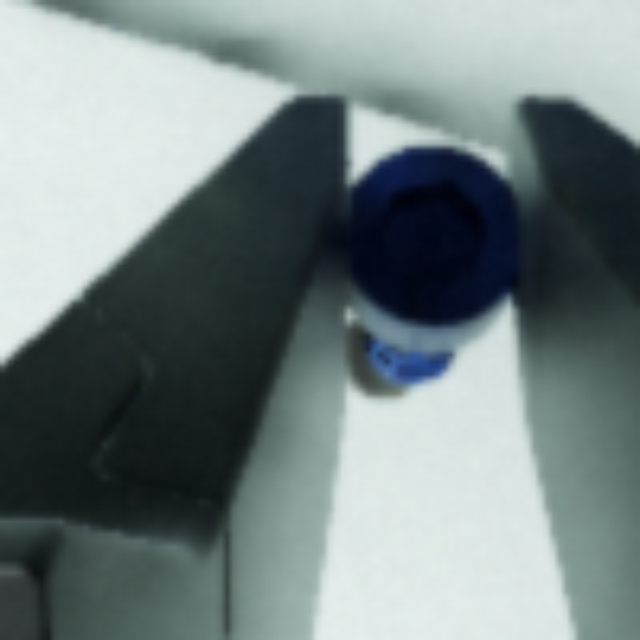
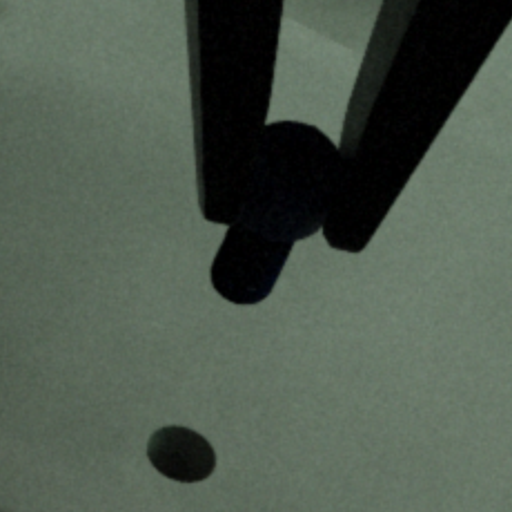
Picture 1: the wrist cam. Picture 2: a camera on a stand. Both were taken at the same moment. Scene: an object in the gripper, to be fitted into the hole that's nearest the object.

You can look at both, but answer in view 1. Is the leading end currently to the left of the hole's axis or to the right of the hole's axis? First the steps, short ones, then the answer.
Leading end at x=411, y=334, hole at x=384, y=351
Gap along the axis ≈ 34.9 mm
Pushed straight in, it lands at x=407, y=336
Its miss has a component of 22.4 px right
Scale that way ≈ 9.85 px/mm
Offset = 22.4 / 9.85 = 2.3 mm
Answer: Right
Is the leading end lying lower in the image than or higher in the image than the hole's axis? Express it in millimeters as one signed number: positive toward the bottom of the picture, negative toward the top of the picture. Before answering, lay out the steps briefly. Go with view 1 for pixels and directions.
Leading end at x=411, y=334, hole at x=384, y=351
Gap along the axis ≈ 34.9 mm
Pushed straight in, it lands at x=407, y=336
Its miss has a component of 15.7 px toward the top of the picture
Scale that way ≈ 10.31 px/mm
Offset = 15.7 / 10.31 = 1.5 mm
Answer: -1.5
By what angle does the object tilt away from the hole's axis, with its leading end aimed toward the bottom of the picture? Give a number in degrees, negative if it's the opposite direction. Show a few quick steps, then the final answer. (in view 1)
Leading end at x=411, y=334
20 mm back along its center line: x=426, y=265
If it were straight, that would be at x=415, y=333
The difference has a component of 68.0 px toward the top of the picture
At about 15.04 px/mm, that's 68.0 / 15.04 = 4.5 mm
Its back end leans asin(4.5 / 20) = 13° that way, so its leading end points toward the bottom of the picture
Answer: 13
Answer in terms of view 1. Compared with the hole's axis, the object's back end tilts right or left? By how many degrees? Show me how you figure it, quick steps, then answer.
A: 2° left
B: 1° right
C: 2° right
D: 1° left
Leading end at x=411, y=334
20 mm back along its center line: x=426, y=265
If it were straight, that would be at x=415, y=333
The difference has a component of 11.1 px right
At about 14.49 px/mm, that's 11.1 / 14.49 = 0.8 mm
Its back end leans asin(0.8 / 20) = 2° that way, so its leading end points left
Answer: C
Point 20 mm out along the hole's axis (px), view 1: x=384, y=352
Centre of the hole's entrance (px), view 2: x=181, y=453
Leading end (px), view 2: x=241, y=278
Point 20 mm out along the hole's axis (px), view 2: x=225, y=352
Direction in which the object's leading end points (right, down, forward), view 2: [-0.21, 0.46, 0.86]
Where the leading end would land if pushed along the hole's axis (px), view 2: x=162, y=458
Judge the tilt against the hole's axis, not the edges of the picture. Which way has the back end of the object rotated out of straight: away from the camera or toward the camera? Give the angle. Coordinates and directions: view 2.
Toward the camera, 13°
